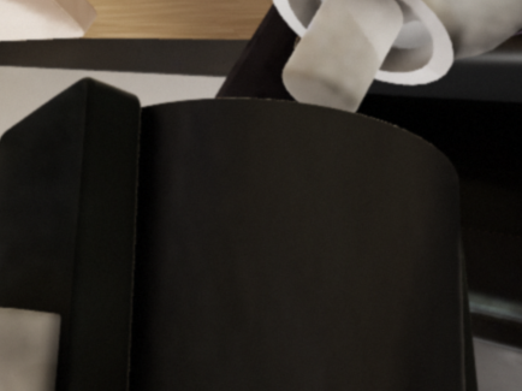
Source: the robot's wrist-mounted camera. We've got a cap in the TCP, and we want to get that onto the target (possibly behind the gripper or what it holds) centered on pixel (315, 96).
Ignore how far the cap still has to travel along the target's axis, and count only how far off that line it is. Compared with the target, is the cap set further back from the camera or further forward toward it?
Further forward
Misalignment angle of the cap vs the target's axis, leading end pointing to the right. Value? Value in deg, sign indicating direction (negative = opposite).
-24
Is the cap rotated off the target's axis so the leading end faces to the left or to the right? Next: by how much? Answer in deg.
24° left
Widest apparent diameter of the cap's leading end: 391 px
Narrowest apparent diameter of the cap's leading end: 144 px
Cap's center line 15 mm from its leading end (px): [253, 292]
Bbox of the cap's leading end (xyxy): [68, 95, 459, 242]
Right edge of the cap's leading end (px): [446, 205]
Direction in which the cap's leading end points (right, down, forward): [0.08, -0.88, 0.48]
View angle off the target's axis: 65°
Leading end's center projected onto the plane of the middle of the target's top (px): [316, 84]
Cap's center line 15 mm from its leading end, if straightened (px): [206, 278]
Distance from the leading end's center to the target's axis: 3.6 mm
